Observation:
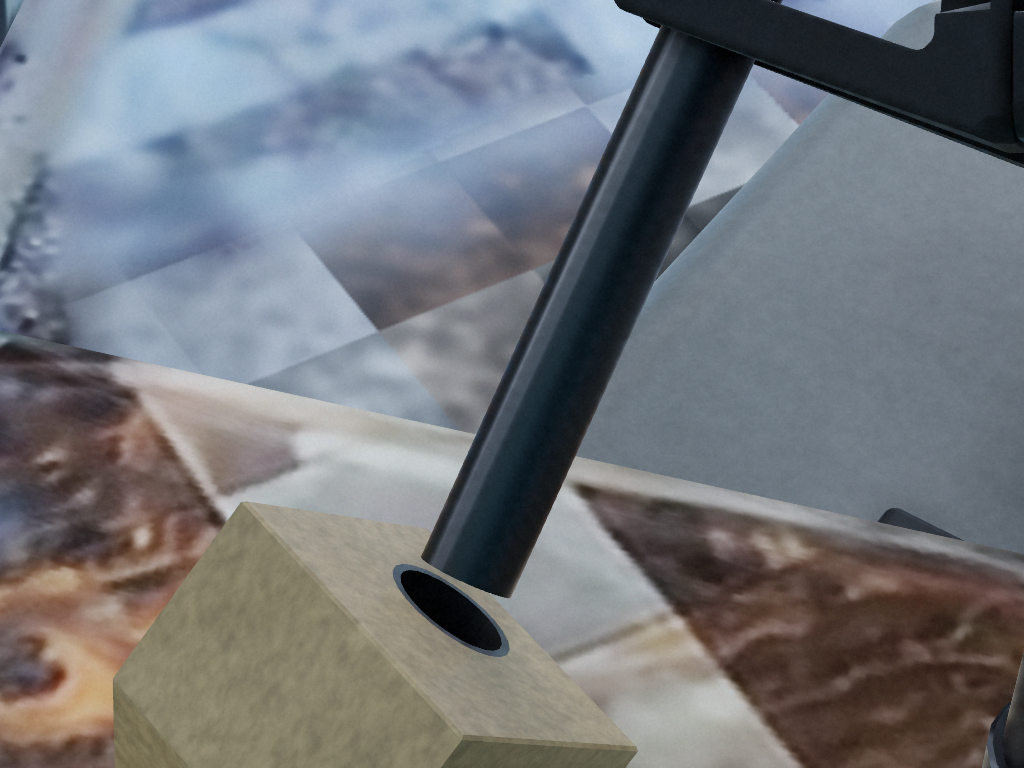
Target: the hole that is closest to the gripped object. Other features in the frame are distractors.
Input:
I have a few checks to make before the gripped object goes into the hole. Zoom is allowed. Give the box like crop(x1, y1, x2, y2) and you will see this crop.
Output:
crop(190, 200, 740, 750)
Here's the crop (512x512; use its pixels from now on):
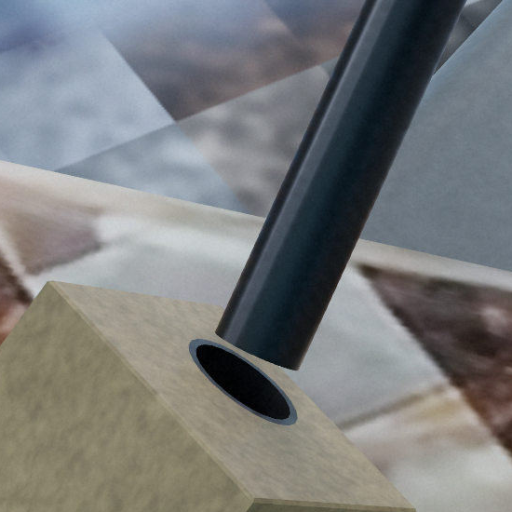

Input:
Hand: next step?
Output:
Swing the gripped object's tail end 12 degrees right and 11 degrees to the near side, pivoting on its leading end. Shift the gripped object 4 mm to the near side. Then slide it straight in.

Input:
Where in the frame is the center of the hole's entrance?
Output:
(243, 381)

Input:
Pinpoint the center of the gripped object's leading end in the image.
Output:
(257, 350)

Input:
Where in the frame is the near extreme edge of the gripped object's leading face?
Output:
(251, 354)

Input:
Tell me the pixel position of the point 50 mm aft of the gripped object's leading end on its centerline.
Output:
(365, 111)

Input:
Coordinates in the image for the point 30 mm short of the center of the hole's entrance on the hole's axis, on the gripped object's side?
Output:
(335, 259)

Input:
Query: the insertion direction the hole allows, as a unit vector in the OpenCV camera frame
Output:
[-0.58, 0.78, 0.26]

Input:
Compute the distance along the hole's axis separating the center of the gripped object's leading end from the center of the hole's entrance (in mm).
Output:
5 mm

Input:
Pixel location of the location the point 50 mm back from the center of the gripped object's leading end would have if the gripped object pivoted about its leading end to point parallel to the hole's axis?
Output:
(411, 145)

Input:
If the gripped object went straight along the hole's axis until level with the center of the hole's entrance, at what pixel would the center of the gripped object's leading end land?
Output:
(241, 371)

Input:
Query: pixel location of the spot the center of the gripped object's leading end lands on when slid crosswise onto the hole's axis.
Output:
(259, 360)
